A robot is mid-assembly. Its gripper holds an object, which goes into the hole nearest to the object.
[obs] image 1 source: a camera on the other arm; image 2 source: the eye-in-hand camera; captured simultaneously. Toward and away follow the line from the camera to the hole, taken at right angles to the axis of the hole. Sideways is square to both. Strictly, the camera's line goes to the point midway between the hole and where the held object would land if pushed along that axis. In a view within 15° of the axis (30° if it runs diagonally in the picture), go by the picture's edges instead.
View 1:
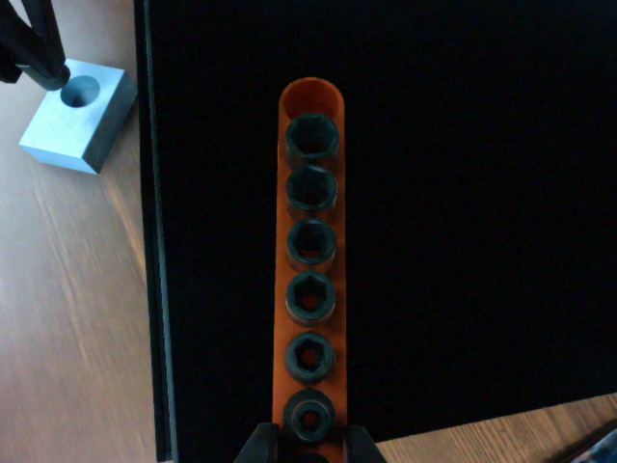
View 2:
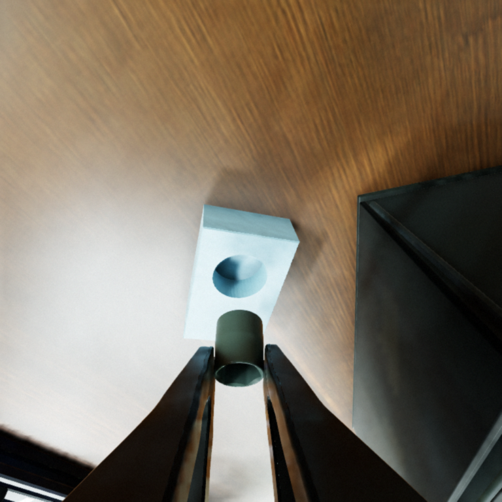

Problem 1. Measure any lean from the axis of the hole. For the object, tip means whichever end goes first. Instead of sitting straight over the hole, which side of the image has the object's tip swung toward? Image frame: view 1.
Right

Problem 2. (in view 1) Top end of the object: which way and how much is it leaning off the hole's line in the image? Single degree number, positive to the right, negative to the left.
-7°

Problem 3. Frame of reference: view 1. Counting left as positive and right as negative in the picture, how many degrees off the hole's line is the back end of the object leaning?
7°

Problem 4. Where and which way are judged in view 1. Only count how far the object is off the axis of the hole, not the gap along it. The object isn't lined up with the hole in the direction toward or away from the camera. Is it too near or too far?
Too near

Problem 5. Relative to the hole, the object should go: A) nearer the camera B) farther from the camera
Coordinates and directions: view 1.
B

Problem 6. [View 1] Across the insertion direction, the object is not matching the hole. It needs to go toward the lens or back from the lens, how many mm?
Back from the lens, 4 mm.

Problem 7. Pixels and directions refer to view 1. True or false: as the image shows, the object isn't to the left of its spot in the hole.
False

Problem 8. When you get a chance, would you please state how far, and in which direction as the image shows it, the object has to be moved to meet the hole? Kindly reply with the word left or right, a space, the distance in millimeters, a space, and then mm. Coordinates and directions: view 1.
right 5 mm
